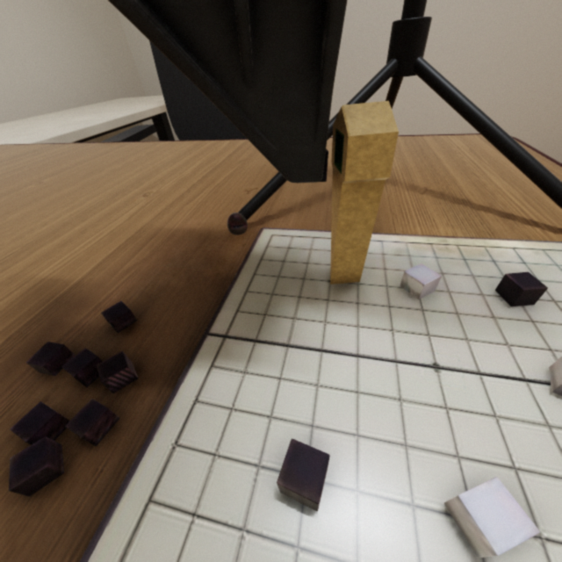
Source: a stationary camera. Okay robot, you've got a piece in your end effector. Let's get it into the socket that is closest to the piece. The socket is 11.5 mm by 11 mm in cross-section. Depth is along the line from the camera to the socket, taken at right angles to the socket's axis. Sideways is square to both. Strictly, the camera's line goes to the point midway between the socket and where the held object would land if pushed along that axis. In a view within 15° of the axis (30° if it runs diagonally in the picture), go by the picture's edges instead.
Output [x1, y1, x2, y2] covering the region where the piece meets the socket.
[270, 100, 370, 200]
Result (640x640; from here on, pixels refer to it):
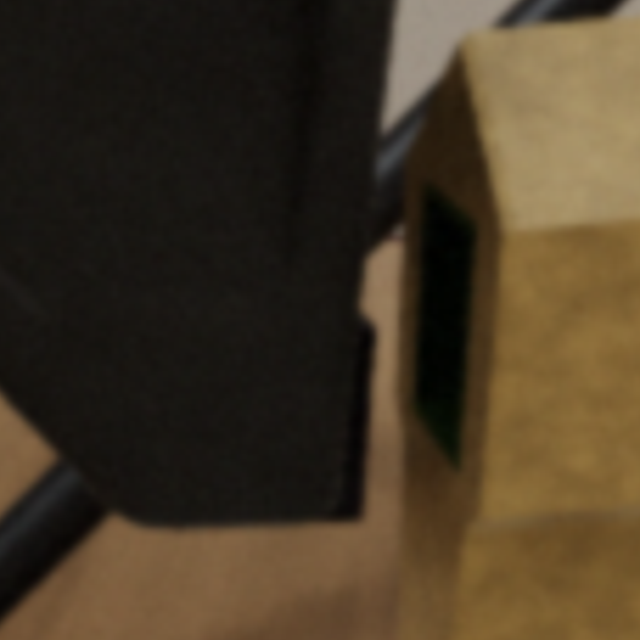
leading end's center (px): (354, 401)
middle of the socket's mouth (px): (441, 325)
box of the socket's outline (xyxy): [414, 193, 473, 458]
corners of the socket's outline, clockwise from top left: (426, 193), (473, 236), (457, 458), (414, 399)
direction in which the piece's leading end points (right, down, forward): [1.00, -0.06, 0.01]
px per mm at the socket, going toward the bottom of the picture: 19.9
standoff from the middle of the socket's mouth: 4.4 mm
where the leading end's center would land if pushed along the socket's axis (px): (428, 394)
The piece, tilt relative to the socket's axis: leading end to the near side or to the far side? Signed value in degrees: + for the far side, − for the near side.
0
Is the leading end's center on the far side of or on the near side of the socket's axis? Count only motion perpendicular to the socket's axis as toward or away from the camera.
far side
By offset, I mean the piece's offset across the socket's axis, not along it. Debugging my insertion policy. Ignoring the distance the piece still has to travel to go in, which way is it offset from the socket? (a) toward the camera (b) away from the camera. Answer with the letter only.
b
